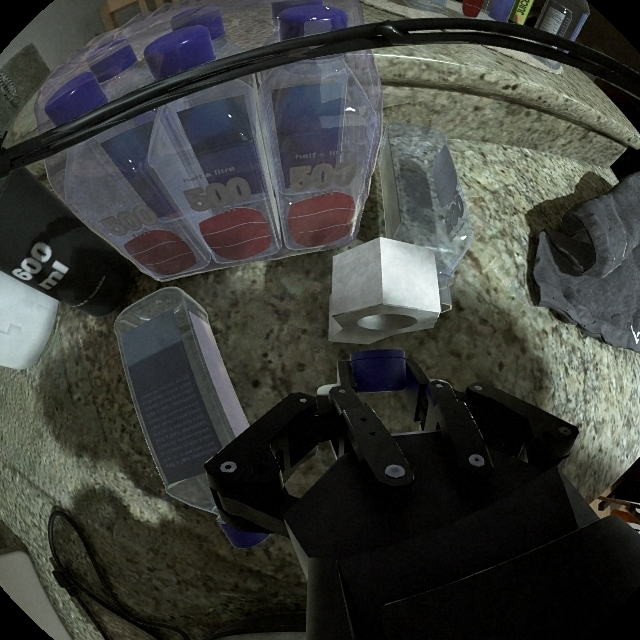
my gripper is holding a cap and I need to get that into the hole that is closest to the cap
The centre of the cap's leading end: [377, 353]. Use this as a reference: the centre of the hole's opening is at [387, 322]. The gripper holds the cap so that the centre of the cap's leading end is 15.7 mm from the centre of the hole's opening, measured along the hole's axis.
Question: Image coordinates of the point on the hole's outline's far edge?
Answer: [387, 329]
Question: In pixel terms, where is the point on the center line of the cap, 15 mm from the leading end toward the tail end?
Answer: [378, 379]
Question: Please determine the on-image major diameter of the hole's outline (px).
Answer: 60
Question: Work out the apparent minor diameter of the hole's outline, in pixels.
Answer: 16
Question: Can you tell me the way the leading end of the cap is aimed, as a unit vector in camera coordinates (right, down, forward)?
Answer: [-0.02, -0.96, 0.26]
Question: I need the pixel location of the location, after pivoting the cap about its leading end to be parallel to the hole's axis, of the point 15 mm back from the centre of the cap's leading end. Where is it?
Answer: [377, 379]
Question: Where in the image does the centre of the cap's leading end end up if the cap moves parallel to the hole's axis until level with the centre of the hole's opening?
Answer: [377, 327]
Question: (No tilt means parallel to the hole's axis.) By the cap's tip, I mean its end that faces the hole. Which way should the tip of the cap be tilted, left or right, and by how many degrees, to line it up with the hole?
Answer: Right, 3.1 degrees
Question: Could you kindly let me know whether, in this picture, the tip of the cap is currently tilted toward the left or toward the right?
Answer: The tip is tilted toward the left.
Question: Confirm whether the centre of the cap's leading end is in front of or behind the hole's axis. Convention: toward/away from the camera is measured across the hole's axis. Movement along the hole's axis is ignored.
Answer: Behind
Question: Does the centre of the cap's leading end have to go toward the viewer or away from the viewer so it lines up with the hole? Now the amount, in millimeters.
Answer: 10.1 mm toward
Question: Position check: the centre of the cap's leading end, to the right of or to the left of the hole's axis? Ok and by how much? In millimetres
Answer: 5.9 mm left
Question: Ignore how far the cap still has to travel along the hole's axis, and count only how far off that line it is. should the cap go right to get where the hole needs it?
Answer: yes
